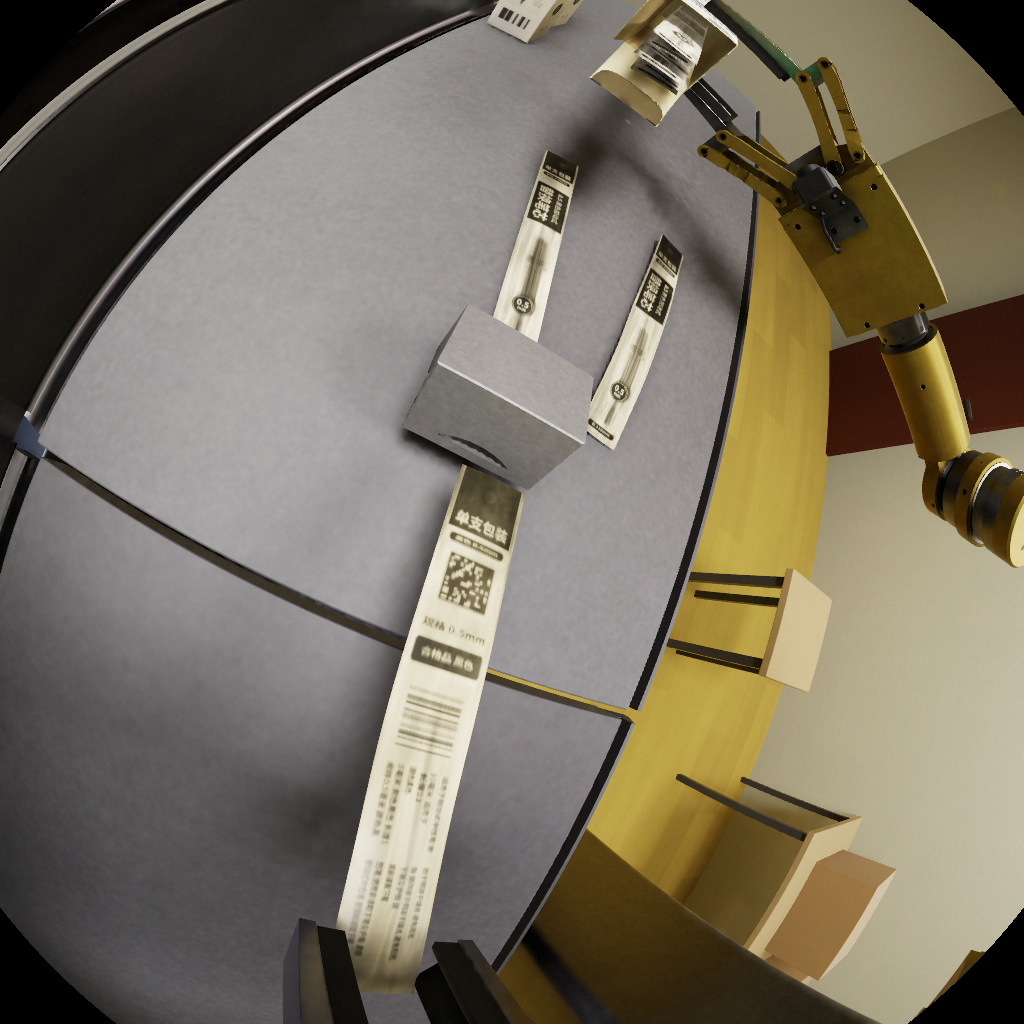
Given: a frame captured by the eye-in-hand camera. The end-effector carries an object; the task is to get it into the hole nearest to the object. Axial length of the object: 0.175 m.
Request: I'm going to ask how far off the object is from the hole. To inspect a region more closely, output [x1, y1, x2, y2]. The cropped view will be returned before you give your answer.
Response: [270, 420, 670, 820]
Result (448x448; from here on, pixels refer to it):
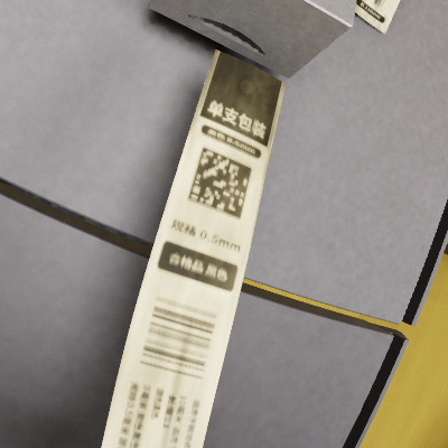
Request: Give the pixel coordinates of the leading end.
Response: [252, 66]
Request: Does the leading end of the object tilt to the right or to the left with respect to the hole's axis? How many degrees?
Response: left, 1°
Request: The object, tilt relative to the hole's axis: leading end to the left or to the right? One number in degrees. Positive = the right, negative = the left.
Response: -1
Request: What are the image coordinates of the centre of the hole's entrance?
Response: [229, 32]
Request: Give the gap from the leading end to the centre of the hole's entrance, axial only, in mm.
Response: 14.7 mm
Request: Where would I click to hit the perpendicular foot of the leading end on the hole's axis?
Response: [218, 65]
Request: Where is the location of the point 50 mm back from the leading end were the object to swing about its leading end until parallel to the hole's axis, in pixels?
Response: [212, 208]
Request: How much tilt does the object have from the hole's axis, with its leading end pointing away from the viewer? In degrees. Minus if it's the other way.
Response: 1
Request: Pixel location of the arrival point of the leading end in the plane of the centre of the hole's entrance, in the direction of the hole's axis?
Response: [261, 32]
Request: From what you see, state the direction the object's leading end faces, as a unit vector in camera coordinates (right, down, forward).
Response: [0.19, -0.81, 0.55]
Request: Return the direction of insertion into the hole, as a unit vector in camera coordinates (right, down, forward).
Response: [0.20, -0.82, 0.53]
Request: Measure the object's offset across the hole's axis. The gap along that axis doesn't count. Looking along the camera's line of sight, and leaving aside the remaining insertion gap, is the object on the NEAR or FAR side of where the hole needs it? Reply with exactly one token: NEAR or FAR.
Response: NEAR
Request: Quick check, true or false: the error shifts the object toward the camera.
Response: True
